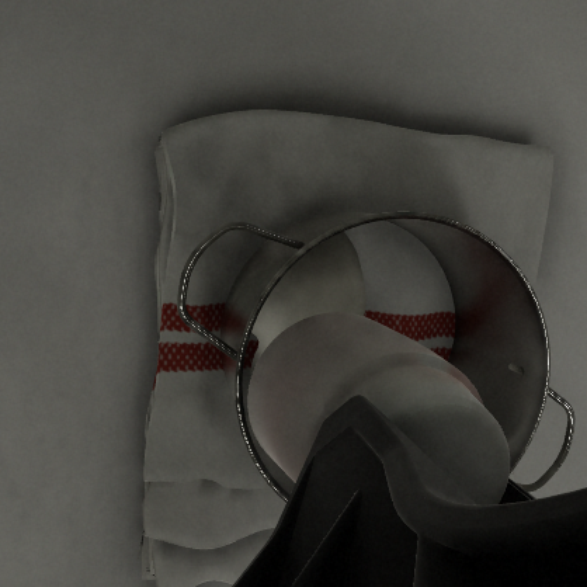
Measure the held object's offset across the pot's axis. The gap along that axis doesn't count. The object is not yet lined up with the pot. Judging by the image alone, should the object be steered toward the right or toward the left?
Toward the right
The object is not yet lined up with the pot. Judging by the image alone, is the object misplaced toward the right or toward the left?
Toward the left
